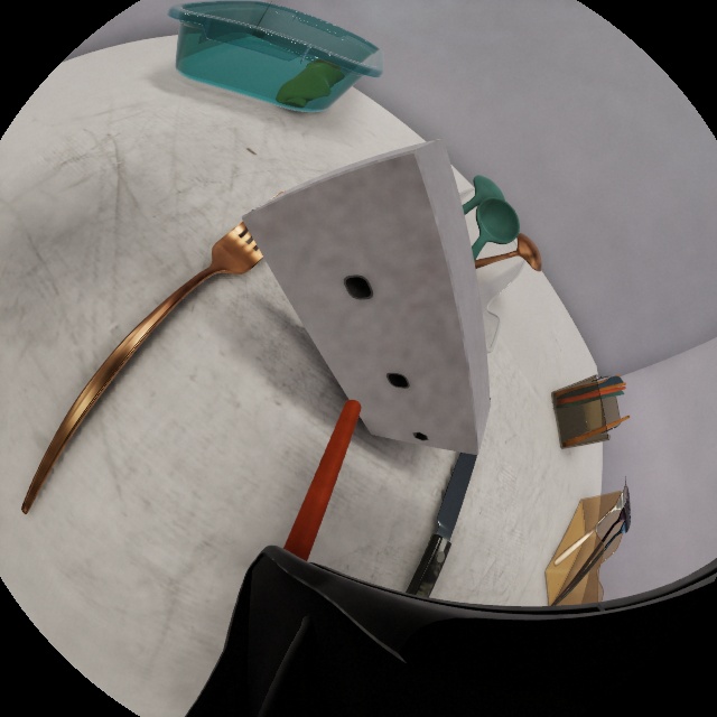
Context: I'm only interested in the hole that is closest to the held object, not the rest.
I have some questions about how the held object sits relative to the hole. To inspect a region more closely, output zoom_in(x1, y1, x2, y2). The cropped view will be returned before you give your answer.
zoom_in(210, 280, 470, 540)
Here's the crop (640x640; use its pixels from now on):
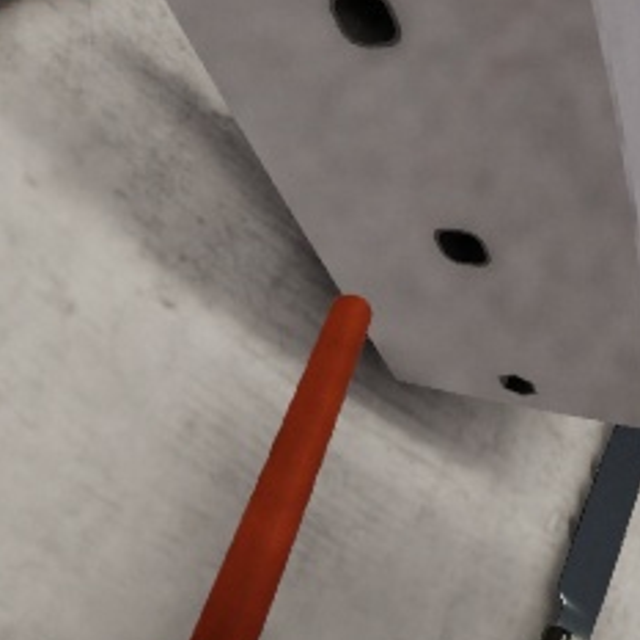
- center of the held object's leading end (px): (355, 302)
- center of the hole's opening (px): (462, 247)
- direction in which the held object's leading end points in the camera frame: [0.30, -0.73, 0.62]
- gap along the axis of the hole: 21 mm
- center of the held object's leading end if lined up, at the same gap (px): (407, 360)
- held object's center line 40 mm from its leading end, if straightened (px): (194, 584)
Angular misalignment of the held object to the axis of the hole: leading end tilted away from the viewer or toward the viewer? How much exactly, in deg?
away, 3 degrees
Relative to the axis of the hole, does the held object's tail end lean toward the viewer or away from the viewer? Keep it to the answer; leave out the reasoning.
toward
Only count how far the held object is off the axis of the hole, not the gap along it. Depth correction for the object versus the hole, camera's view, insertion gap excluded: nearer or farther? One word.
farther
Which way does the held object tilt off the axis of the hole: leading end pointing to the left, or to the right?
left
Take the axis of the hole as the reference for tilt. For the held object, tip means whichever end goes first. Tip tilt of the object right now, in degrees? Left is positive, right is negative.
+7°
